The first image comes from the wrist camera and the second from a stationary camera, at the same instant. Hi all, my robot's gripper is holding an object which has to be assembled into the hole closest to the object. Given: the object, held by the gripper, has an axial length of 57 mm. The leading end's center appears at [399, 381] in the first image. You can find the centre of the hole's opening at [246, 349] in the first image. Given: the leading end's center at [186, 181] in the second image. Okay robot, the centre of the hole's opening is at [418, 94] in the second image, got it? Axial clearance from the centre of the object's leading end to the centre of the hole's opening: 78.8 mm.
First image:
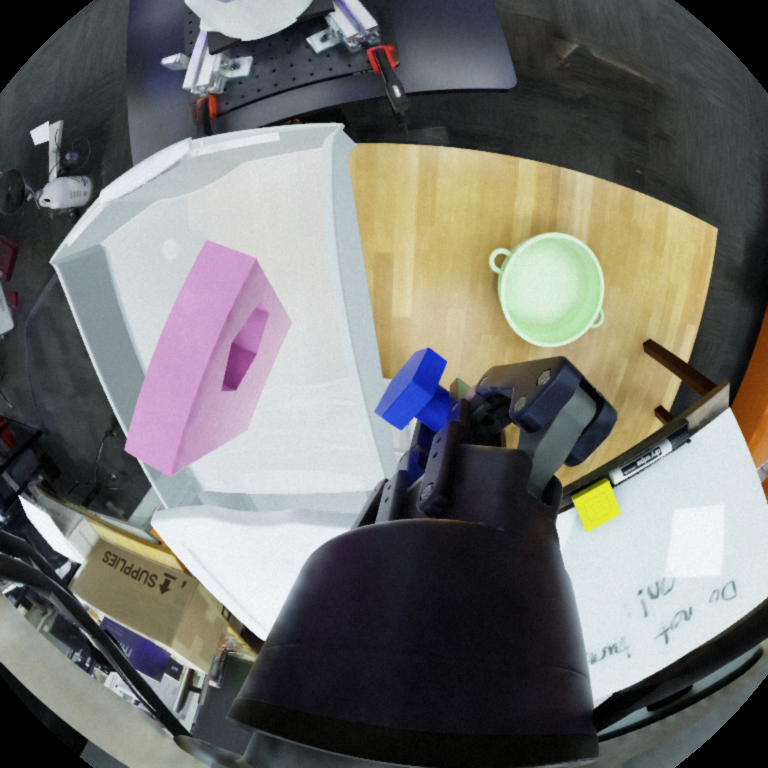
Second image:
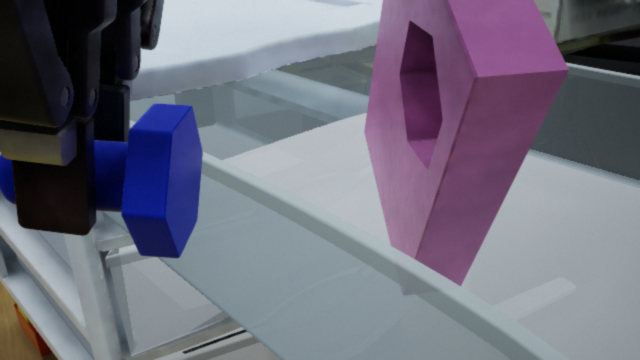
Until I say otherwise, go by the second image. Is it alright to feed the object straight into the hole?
No. Swing the object's rear end 9° toward the bottom of the picture and 8° toward the viewer, pivoting on its leading end. Move the object 21 mm toward the top of the picture. Then slide it straight in.
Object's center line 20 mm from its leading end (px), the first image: [428, 402]
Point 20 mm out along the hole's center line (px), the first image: [282, 365]
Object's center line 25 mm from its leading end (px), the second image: [109, 176]
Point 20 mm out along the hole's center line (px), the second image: [359, 99]
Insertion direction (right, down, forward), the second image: [0.99, -0.10, 0.11]
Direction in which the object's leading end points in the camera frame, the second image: [1.00, 0.06, -0.02]
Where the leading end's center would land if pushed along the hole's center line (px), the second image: [423, 158]
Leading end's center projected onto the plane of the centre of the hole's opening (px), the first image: [265, 323]
